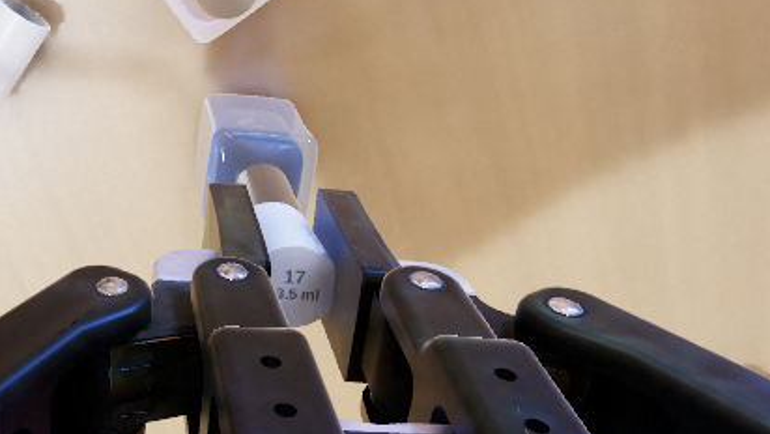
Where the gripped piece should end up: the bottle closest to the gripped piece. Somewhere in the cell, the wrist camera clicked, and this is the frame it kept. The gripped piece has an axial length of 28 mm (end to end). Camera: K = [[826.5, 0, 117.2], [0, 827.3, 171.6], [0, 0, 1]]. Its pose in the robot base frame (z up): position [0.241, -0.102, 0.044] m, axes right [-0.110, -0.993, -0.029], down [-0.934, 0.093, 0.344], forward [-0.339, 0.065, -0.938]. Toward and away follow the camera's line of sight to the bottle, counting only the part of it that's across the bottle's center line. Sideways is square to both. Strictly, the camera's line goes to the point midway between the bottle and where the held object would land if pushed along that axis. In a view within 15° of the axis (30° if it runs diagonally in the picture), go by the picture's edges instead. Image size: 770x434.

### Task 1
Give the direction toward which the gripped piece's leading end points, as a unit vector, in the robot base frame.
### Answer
[-0.12, 0.01, -0.99]
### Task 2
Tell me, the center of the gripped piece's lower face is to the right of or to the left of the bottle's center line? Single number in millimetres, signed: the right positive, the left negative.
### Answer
-2
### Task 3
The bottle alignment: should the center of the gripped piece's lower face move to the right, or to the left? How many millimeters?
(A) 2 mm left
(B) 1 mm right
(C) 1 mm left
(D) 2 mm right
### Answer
D
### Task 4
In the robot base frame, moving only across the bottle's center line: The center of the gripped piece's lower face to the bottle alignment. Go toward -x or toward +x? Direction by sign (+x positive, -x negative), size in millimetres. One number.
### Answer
1
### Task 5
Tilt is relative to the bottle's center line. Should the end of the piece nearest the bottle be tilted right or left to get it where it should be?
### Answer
right
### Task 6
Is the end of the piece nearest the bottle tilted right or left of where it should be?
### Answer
left
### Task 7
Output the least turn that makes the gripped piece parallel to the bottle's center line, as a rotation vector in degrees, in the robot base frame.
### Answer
[-1, -7, 0]
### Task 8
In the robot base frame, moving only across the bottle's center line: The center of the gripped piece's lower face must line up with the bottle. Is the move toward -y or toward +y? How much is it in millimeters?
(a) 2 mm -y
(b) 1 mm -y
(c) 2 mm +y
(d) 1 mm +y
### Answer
a
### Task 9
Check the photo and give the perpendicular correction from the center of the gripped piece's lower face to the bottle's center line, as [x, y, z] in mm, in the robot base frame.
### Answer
[0.7, -1.8, 0.0]
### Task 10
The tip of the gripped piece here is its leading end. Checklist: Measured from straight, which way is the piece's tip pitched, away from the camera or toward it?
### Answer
The tip is pitched 6° away from the camera.
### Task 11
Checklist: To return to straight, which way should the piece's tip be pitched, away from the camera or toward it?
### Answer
The tip should be pitched 6° toward the camera.
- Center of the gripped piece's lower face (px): [270, 240]
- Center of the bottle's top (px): [276, 229]
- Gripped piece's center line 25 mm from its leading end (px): [291, 282]
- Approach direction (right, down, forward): [0.03, -0.34, 0.94]
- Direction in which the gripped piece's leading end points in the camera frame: [0.03, -0.23, 0.97]
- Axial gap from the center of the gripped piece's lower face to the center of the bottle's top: 3 mm
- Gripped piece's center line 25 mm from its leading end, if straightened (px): [290, 296]
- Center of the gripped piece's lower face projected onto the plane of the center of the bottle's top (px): [268, 233]
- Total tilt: 7 degrees
